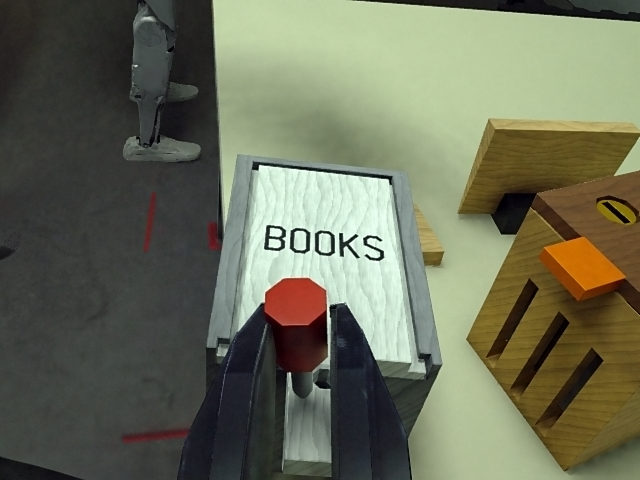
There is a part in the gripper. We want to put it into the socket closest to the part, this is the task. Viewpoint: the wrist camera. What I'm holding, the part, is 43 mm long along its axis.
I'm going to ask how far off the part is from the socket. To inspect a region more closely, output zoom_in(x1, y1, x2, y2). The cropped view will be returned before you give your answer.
zoom_in(200, 290, 360, 450)
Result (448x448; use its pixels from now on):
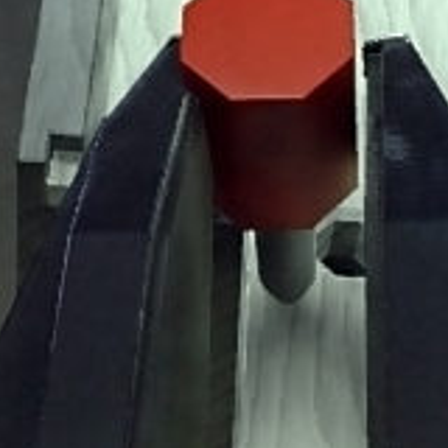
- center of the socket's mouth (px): (350, 243)
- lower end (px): (288, 292)
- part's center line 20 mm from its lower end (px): (280, 182)
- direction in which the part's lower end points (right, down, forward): [0.02, 0.71, 0.70]
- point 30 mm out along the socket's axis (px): (393, 66)
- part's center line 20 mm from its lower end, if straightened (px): (312, 178)
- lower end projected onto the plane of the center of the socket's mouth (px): (287, 300)
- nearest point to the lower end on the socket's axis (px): (352, 234)
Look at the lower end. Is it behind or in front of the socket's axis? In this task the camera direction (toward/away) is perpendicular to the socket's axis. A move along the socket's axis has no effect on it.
in front
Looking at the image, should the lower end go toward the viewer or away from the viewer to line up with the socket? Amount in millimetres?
8.8 mm away
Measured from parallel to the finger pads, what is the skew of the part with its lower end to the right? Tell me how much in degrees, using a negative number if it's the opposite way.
-3
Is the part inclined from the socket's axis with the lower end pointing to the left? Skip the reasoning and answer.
no
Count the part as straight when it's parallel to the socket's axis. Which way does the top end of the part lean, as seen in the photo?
Left
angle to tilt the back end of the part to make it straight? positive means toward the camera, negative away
-3°
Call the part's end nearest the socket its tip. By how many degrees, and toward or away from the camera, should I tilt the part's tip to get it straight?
3 degrees, toward the camera.
